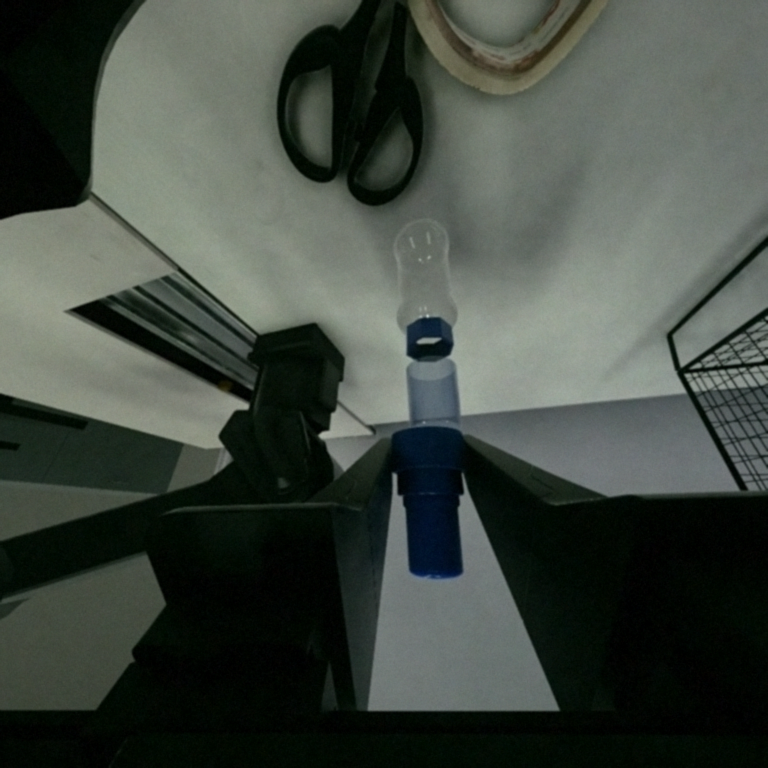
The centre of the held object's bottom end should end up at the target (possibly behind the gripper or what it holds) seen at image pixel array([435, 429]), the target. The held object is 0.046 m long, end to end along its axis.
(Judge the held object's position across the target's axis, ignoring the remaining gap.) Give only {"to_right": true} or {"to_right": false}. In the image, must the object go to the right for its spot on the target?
{"to_right": true}

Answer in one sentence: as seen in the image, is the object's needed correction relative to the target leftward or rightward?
Its needed correction is rightward.

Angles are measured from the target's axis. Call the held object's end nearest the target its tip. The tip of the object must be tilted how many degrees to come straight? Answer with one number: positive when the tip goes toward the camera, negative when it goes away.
-2°
